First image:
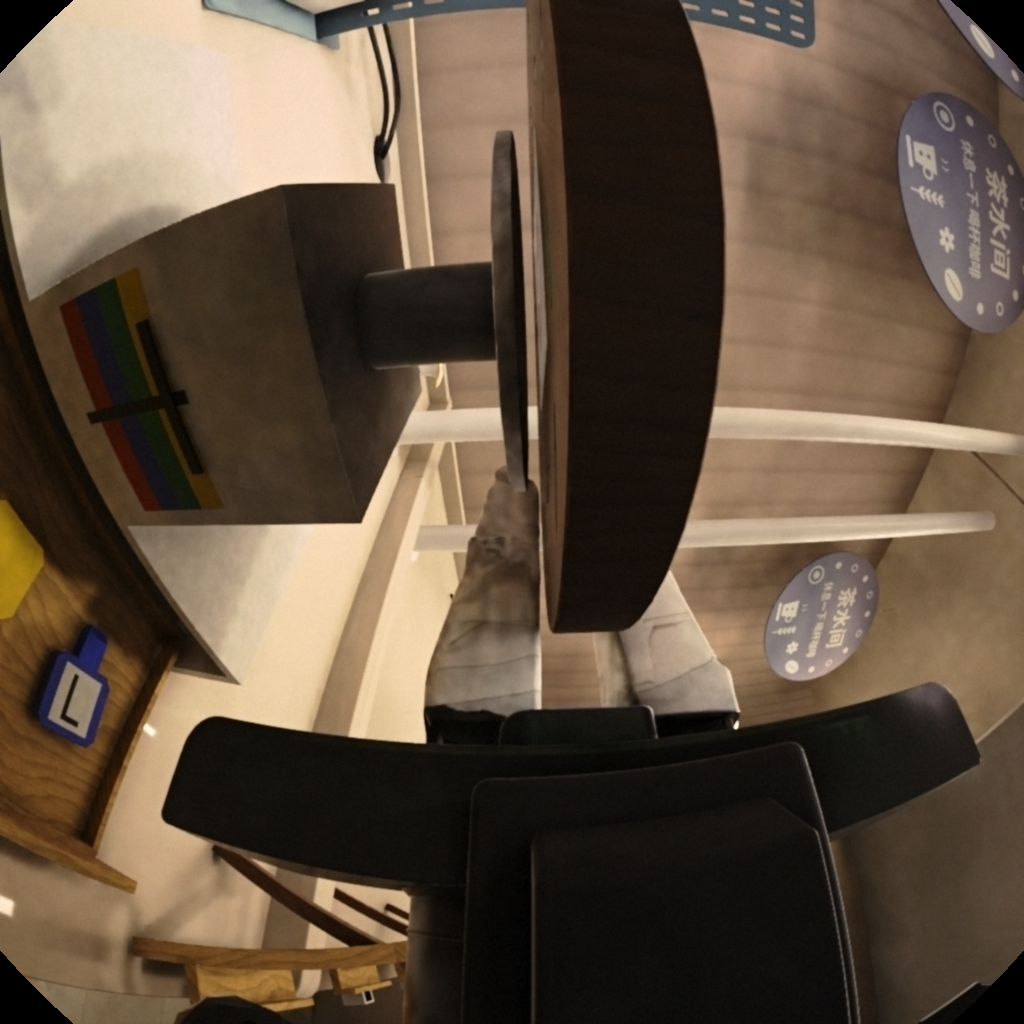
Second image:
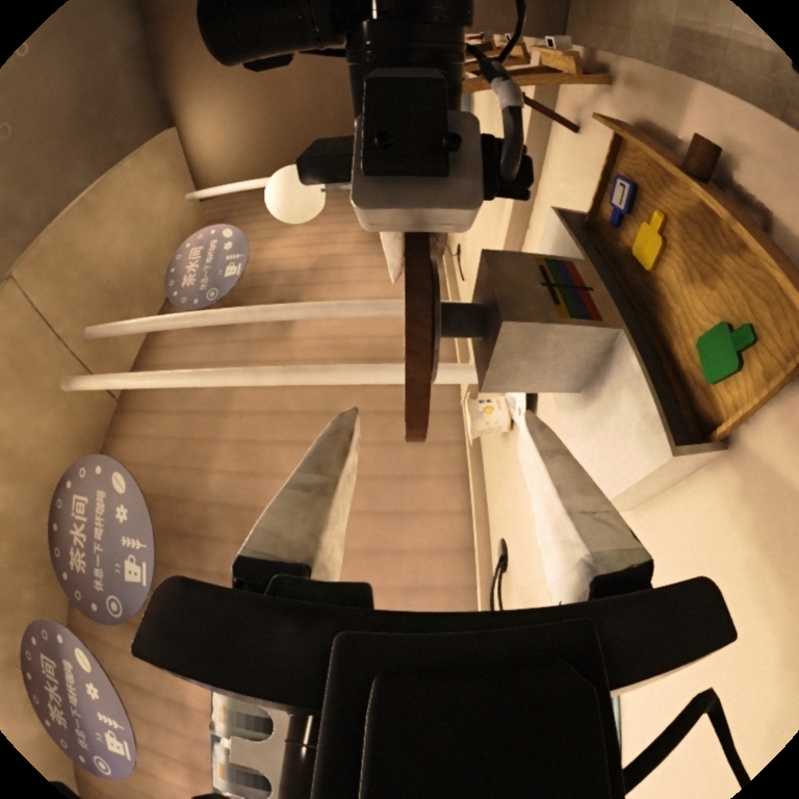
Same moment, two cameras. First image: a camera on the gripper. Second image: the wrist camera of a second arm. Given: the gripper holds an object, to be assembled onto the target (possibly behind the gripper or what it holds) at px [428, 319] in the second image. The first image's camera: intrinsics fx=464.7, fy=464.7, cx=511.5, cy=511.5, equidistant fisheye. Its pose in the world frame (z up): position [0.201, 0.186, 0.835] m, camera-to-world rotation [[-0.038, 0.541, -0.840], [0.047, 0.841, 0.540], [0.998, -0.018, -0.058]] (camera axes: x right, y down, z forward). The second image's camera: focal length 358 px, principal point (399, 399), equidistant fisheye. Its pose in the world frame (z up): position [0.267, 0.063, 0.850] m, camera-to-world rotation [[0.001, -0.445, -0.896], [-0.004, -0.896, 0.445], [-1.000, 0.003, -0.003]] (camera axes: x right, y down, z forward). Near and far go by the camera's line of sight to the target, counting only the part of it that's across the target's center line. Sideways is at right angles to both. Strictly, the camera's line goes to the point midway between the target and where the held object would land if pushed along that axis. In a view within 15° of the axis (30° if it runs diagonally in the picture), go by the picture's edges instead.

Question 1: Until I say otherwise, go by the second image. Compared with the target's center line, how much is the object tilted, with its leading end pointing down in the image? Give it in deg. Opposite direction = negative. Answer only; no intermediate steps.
0
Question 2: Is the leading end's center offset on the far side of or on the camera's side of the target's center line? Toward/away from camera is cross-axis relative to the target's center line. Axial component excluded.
camera's side
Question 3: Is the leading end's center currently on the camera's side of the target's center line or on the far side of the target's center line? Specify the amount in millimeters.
6 mm to the camera's side
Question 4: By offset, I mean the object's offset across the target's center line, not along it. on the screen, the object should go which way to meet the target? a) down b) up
b
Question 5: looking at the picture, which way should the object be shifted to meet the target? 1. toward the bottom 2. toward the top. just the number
2
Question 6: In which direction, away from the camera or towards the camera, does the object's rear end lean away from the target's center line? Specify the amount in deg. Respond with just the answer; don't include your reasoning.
1° away
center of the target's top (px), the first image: (522, 310)
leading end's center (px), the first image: (538, 282)
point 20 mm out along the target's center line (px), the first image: (615, 310)
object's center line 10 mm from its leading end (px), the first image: (587, 282)
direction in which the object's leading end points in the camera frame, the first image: [-1.00, 0.02, 0.04]
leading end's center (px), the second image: (423, 325)
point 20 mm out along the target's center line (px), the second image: (395, 319)
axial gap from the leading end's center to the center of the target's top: 4 mm
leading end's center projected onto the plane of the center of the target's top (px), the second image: (429, 325)
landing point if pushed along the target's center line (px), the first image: (521, 282)
